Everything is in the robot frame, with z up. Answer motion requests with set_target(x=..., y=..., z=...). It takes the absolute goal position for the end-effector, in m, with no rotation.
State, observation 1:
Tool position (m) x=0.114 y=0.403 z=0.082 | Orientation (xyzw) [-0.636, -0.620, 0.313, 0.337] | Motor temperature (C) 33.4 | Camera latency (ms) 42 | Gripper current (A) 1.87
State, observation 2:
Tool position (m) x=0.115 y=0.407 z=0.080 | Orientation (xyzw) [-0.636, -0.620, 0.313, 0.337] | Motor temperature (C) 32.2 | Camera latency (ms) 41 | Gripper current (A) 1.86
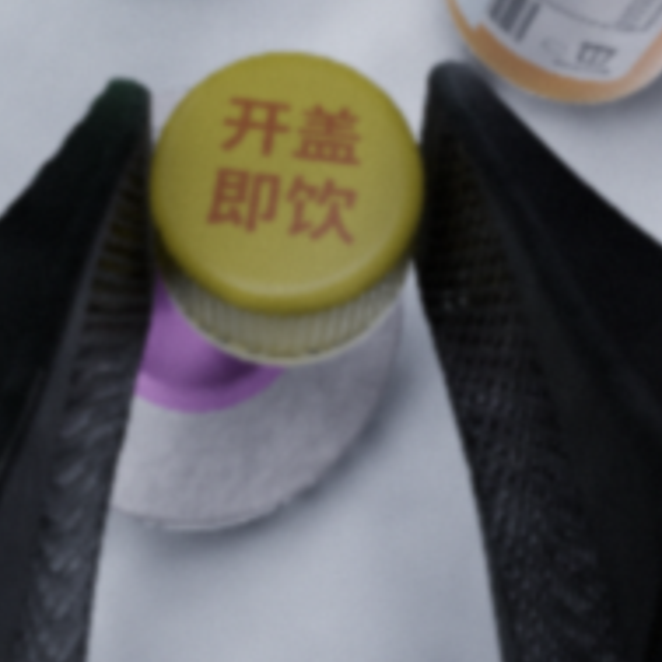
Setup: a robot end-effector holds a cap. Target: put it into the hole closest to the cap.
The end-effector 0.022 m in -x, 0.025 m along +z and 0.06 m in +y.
set_target(x=0.093, y=0.467, z=0.105)
